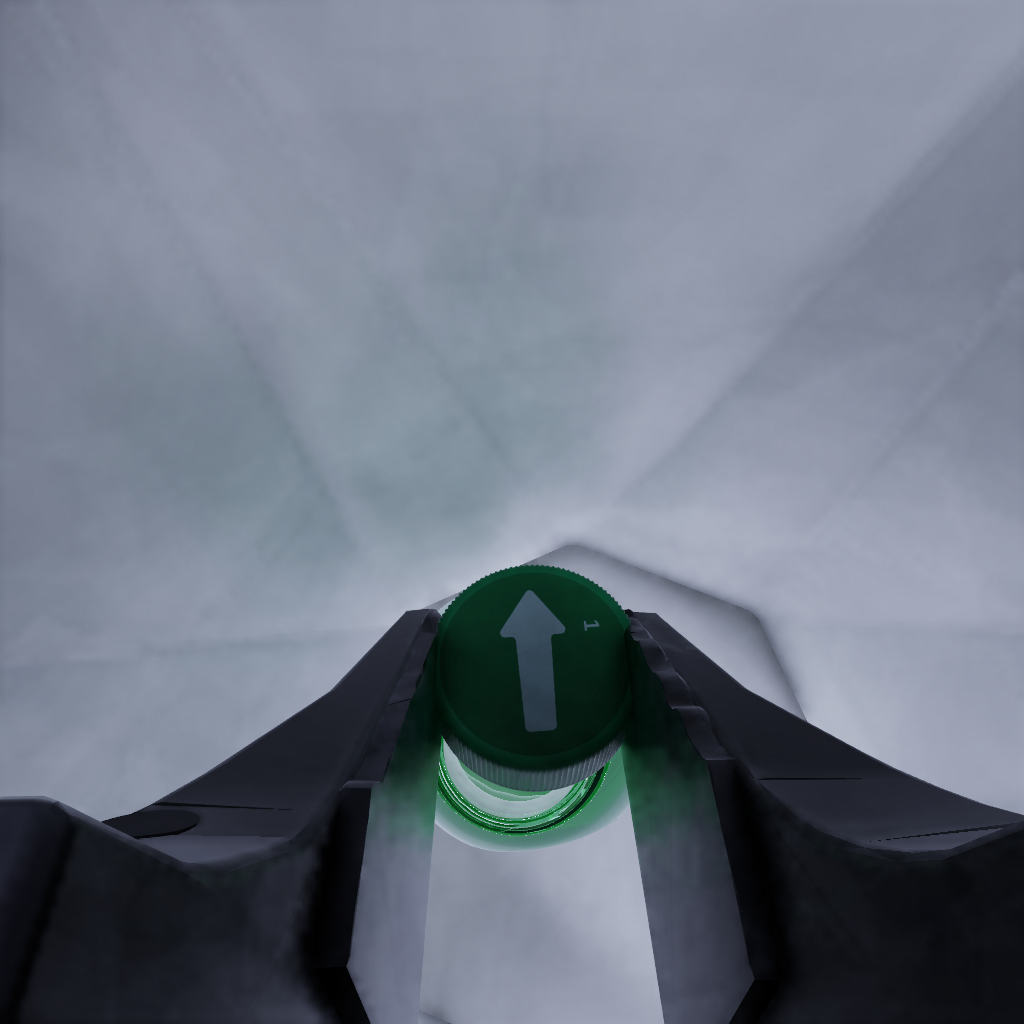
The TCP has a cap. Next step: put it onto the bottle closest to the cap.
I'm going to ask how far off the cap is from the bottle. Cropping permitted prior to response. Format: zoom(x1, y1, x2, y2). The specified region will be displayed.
zoom(280, 480, 750, 950)
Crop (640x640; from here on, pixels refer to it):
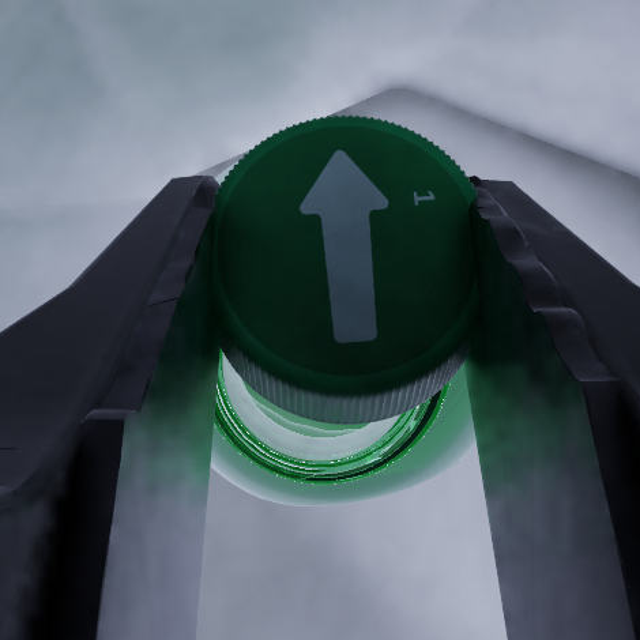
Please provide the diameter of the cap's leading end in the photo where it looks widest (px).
278 px
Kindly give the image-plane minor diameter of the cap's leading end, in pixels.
268 px
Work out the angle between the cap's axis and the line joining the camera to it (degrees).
18°
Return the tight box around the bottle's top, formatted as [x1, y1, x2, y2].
[208, 250, 428, 475]
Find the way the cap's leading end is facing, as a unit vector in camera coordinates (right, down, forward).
[0.00, 0.47, 0.88]
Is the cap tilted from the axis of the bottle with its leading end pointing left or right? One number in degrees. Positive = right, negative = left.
-2
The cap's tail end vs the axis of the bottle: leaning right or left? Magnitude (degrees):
Right, 2°
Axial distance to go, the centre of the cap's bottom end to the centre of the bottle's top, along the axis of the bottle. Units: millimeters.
Unclear when looking along the axis: probably 0 to 13 mm. A side view would help.
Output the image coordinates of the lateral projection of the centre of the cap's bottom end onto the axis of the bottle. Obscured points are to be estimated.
(315, 369)
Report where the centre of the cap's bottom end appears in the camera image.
(345, 284)
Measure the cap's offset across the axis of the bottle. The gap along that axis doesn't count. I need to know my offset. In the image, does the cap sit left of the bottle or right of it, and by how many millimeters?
Right of it, 3 mm
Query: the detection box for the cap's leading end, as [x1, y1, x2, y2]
[206, 155, 485, 425]
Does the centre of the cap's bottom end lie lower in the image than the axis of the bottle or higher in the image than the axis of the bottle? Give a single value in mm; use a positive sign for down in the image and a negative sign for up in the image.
-9
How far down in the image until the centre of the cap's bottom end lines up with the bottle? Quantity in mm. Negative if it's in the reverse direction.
9
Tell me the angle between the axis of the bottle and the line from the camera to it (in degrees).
6°
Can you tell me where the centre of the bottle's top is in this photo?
(318, 361)
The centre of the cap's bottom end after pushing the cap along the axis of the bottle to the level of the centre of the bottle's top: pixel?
(346, 280)
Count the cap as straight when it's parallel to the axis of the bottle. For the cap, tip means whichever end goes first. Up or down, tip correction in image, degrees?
Up 20°
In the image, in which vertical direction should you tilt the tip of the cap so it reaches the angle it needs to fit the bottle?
Up
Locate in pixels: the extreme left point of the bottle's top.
(207, 361)
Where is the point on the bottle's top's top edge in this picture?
(318, 249)
